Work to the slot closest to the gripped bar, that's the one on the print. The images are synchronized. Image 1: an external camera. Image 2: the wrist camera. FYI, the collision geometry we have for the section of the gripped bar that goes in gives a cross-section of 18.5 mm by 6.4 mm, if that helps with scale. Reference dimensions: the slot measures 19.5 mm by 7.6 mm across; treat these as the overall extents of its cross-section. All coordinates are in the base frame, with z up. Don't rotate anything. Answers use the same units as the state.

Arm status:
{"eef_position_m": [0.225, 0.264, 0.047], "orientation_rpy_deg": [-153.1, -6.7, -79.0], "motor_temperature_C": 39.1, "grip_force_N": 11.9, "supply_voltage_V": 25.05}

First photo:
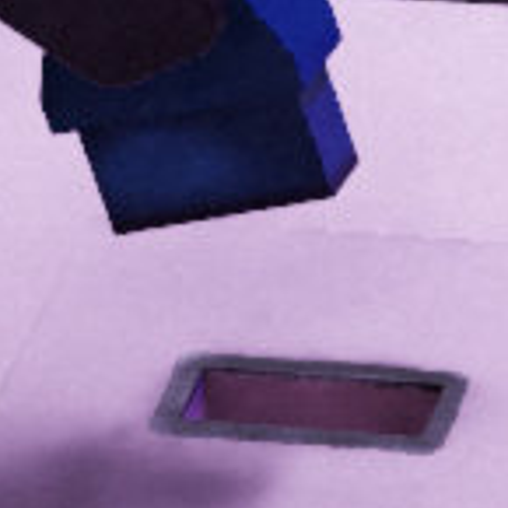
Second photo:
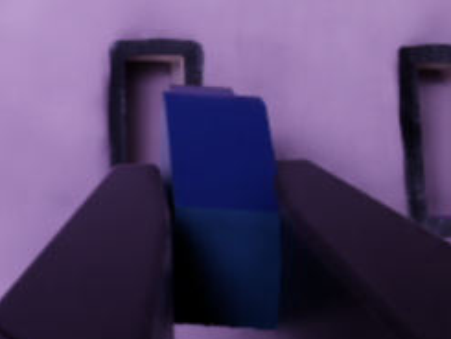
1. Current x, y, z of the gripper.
[0.225, 0.264, 0.047]
